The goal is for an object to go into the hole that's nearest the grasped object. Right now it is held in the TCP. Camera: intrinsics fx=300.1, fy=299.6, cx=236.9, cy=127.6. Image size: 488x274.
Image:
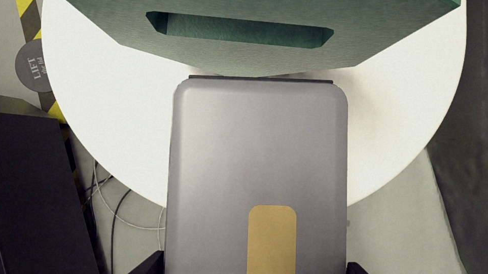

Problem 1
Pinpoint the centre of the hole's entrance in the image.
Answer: (239, 31)
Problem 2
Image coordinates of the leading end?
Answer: (259, 81)
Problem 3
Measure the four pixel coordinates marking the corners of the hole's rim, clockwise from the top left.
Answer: (141, 9), (339, 28), (318, 49), (158, 34)
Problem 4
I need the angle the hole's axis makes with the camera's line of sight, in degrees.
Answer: 70°
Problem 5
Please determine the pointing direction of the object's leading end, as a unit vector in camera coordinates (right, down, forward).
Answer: [0.04, -1.00, 0.07]
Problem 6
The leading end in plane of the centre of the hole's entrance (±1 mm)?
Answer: no
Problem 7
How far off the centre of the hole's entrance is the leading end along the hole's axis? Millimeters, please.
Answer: 18.5 mm
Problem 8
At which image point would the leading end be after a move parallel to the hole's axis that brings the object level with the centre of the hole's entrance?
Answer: (263, 33)
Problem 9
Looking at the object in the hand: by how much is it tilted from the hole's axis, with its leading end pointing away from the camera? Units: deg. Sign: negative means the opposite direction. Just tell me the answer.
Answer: 2
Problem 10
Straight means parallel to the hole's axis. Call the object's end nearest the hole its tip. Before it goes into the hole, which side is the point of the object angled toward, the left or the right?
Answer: It's angled toward the left.
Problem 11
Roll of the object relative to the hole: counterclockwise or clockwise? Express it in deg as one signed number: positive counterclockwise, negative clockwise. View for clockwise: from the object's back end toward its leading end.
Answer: 1
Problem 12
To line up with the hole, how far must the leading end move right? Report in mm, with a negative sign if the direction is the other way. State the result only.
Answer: -9.2
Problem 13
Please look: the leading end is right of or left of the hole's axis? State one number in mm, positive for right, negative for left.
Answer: 9.2
